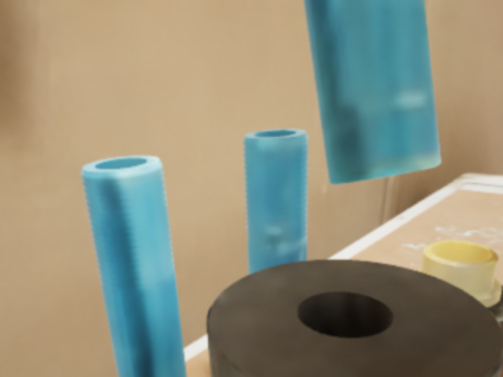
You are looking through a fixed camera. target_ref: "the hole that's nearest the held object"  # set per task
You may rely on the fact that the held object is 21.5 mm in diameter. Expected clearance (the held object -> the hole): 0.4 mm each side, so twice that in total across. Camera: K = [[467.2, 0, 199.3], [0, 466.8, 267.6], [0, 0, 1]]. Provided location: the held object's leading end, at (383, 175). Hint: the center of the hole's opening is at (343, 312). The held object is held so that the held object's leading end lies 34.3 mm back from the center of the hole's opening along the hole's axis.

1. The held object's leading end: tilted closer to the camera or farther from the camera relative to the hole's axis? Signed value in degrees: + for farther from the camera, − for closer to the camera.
-11
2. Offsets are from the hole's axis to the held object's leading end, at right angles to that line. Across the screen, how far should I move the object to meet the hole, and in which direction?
6 mm to the left
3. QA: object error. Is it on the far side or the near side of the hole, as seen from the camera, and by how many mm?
Near side, 2 mm
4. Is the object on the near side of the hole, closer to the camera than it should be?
Yes
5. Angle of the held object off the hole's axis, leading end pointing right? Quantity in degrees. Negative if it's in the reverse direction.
11
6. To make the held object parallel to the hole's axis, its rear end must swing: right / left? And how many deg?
Right, 11 degrees
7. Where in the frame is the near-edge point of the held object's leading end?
(382, 177)
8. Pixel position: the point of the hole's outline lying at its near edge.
(340, 337)
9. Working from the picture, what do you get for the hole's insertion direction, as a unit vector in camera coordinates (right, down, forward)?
[0.08, 0.91, 0.40]
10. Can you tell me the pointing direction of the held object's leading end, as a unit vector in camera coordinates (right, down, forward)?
[0.19, 0.97, 0.16]
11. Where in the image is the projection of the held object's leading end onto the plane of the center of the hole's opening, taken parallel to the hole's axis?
(371, 318)
